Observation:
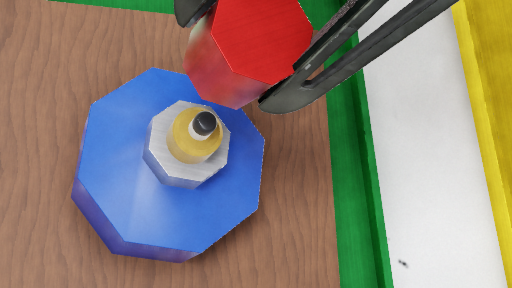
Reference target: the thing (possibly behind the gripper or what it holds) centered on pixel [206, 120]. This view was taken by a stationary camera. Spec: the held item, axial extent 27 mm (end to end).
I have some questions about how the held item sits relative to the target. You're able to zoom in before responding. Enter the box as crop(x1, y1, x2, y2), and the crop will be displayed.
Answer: crop(140, 0, 350, 210)
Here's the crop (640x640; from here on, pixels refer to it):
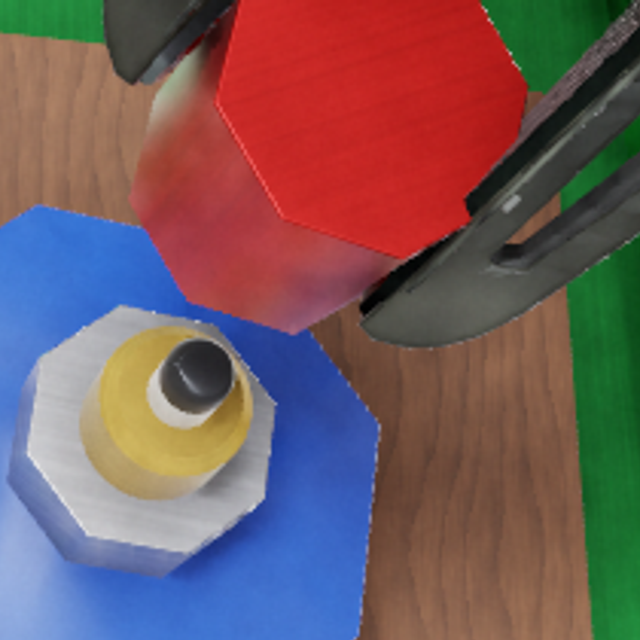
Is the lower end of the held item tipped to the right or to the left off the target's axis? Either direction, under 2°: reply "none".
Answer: none
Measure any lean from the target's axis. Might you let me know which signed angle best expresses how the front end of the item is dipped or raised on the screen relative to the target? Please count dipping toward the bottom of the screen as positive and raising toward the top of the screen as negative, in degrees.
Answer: -6°
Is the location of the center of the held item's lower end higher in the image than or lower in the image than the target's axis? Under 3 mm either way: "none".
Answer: higher
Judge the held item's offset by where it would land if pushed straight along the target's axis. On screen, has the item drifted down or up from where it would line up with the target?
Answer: Up
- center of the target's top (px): (203, 368)
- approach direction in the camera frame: [-0.32, 0.27, 0.91]
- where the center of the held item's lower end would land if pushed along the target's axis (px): (206, 277)
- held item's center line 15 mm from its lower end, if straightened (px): (322, 121)
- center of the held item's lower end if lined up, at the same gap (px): (268, 291)
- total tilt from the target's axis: 6°
